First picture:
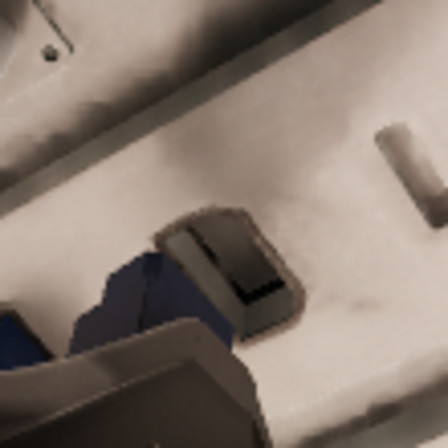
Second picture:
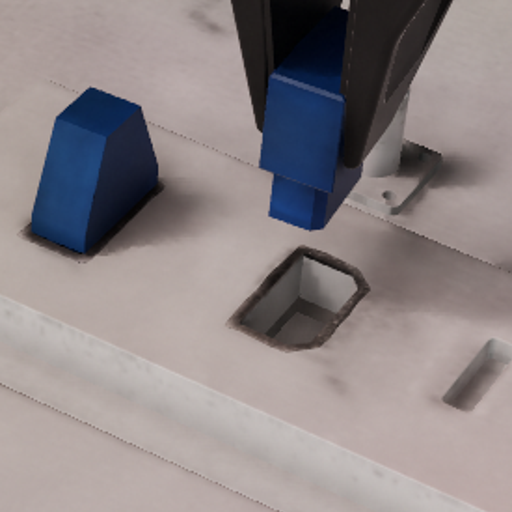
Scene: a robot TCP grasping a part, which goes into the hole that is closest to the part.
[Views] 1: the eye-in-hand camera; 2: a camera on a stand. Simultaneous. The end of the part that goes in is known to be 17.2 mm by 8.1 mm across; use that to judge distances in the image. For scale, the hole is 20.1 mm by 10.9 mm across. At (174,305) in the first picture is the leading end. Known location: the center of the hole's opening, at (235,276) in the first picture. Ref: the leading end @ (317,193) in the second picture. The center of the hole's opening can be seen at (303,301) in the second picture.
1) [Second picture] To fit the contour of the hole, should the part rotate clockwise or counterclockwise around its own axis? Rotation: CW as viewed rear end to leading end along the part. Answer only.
Clockwise
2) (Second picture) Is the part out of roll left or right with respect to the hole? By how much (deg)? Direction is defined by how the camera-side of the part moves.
Right, 5°
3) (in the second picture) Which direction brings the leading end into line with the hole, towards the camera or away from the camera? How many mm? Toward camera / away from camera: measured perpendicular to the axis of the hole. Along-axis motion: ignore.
Towards, 8.3 mm
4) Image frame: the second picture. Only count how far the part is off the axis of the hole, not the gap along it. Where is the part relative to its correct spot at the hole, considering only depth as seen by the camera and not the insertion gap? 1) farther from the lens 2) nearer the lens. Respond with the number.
1
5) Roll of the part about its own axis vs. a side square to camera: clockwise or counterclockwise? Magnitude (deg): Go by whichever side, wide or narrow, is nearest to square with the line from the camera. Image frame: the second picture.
Clockwise, 19°
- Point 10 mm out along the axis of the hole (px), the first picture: (231,319)
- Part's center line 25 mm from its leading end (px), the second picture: (335,55)
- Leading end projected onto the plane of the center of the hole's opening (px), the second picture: (307,265)
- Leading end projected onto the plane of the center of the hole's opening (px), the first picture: (184,247)
